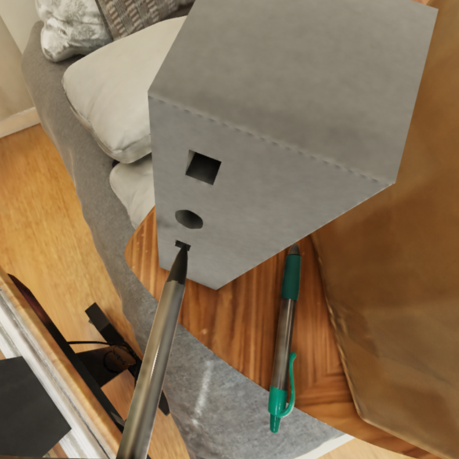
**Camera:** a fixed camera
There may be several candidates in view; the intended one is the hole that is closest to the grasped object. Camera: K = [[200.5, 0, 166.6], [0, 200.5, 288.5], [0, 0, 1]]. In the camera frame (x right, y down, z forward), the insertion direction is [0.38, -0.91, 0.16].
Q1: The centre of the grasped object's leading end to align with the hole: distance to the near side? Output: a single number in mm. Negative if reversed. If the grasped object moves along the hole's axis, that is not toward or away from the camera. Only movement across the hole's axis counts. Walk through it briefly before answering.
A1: Leading end at (185, 245), hole at (188, 220)
Gap along the axis ≈ 6.7 mm
Pushed straight in, it lands at (190, 231)
Its miss has a component of 9.9 px to the far side
Scale that way ≈ 1.21 px/mm
Offset = 9.9 / 1.21 = 8.2 mm
So: 8.2

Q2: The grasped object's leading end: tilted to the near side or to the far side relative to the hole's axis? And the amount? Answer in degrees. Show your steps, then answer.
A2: If it were straight, the grasped object would be seen about 68° from end-on
It's seen about 55° from end-on
Its back end leans 68 - 55 = 13° to the near side, so its leading end points to the far side
So: far side, 13°

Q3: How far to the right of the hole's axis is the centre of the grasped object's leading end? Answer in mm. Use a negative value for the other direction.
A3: 2.6

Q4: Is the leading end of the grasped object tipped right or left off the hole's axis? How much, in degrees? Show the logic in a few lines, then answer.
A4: Leading end at (185, 245)
50 mm back along its center line: (152, 372)
If it were straight, that would be at (135, 362)
The difference has a component of 17.4 px right
At about 2.85 px/mm, that's 17.4 / 2.85 = 6.1 mm
Its back end leans asin(6.1 / 50) = 7° that way, so its leading end points left
So: left, 7°
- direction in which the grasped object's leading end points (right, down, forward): [0.24, -0.90, 0.37]
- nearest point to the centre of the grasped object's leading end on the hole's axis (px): (182, 235)
